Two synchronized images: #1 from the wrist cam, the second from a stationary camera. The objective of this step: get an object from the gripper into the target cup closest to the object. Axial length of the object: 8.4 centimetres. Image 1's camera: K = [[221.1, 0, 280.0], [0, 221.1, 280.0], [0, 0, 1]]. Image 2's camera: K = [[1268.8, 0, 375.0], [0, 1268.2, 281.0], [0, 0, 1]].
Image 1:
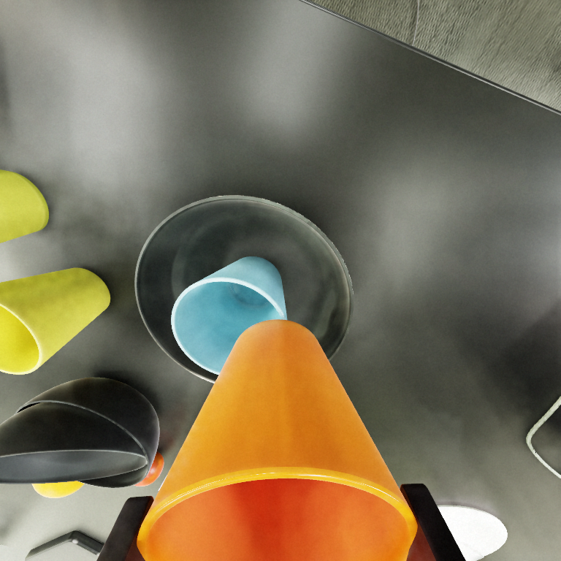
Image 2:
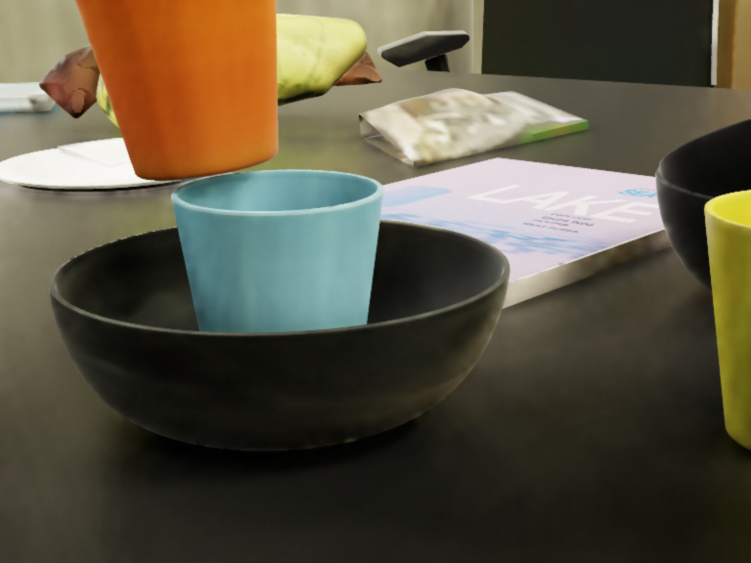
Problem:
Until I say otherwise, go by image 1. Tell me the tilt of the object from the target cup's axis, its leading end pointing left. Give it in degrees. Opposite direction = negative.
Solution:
+5.9

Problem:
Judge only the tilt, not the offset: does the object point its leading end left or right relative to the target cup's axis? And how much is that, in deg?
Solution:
5.9 degrees left

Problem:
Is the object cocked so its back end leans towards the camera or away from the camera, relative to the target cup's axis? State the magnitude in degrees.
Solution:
3.4 degrees towards

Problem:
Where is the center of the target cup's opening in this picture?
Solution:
(229, 333)

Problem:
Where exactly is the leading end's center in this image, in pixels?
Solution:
(277, 355)

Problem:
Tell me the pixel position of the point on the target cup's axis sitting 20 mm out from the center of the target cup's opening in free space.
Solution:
(218, 354)

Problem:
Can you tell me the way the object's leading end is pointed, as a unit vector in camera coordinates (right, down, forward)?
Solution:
[-0.02, -0.37, 0.93]

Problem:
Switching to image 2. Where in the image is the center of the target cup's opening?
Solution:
(278, 189)

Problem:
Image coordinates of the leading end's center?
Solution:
(207, 165)

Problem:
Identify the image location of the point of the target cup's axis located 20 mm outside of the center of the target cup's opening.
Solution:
(275, 135)

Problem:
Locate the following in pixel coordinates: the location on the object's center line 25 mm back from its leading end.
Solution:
(196, 100)

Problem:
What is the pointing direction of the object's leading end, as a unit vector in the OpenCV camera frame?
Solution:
[0.14, 0.96, 0.26]

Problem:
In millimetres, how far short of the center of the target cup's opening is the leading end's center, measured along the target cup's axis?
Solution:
5.9 mm

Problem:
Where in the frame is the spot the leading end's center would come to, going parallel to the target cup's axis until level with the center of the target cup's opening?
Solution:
(208, 180)

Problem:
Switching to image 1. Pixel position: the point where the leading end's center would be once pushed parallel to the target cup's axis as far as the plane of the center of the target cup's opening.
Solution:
(278, 348)

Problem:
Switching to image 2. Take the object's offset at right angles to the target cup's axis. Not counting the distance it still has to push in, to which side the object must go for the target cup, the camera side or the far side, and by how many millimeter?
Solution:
To the camera side, 21.4 mm.

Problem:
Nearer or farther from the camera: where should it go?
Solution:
nearer
